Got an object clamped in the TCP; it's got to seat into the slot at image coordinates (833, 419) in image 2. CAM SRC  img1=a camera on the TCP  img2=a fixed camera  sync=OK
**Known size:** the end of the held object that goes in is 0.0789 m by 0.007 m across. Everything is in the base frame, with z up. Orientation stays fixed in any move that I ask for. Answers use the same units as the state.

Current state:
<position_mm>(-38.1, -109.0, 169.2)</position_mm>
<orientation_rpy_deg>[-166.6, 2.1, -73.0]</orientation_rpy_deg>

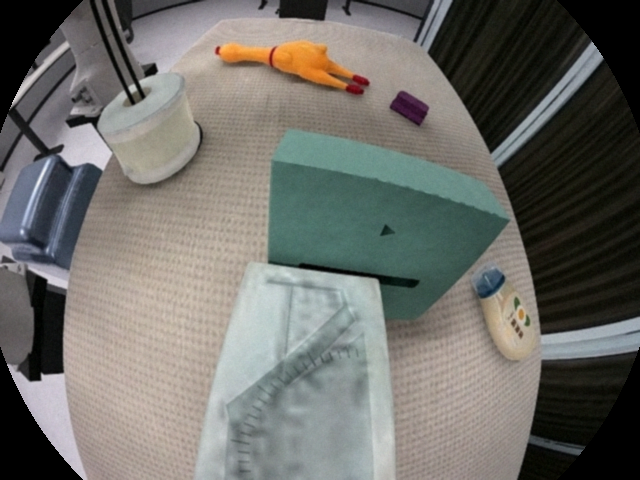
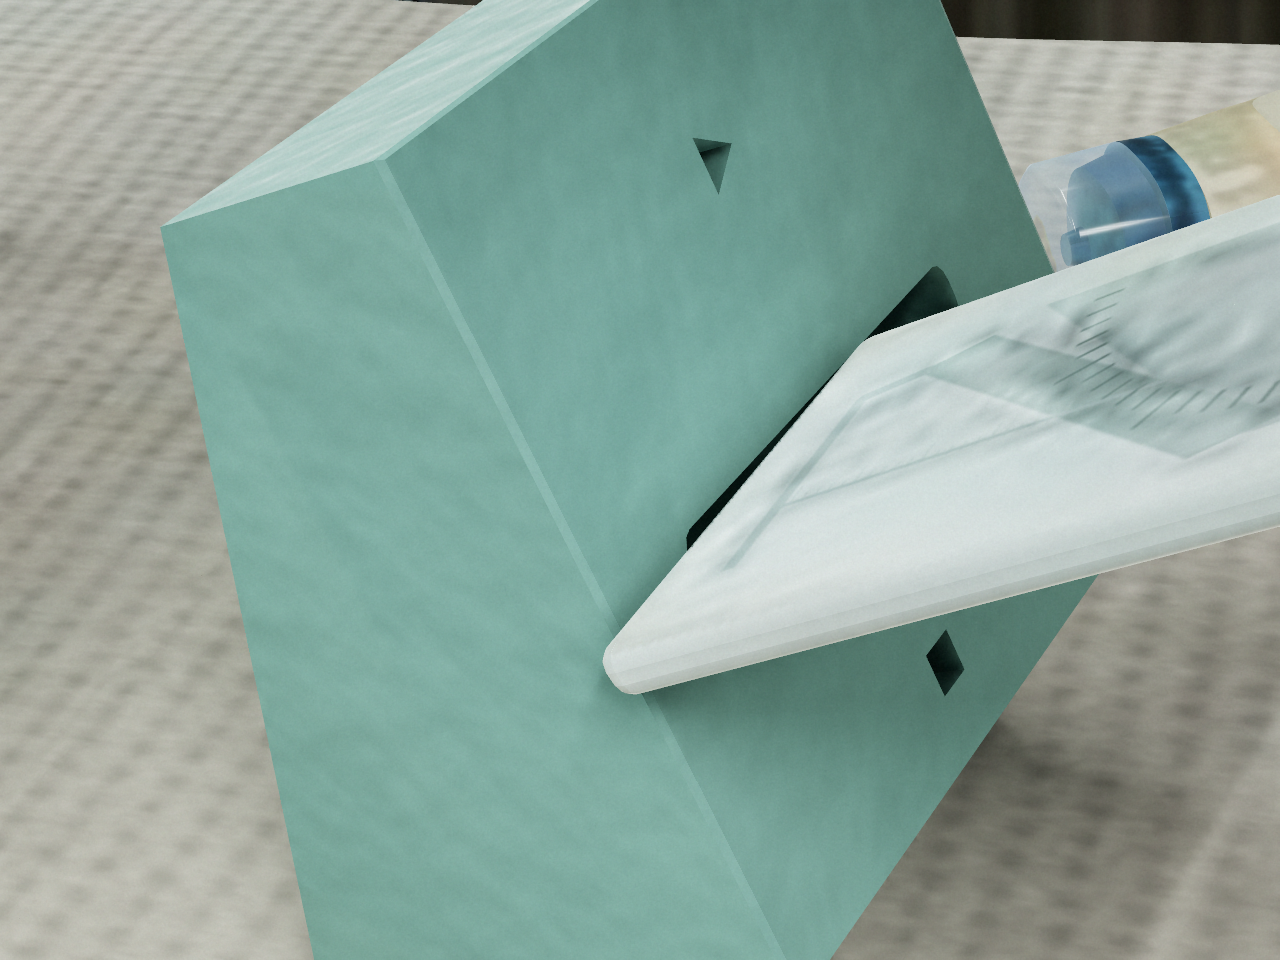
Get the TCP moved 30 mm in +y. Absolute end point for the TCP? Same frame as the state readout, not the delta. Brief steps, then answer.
Now at (-38.1, -109.0, 169.2)
Move by (0.0, 30.0, 0.0)
x: -38.1 + 0.0 = -38.1
y: -109.0 + 30.0 = -79.0
z: 169.2 + 0.0 = 169.2
So: (-38.1, -79.0, 169.2)
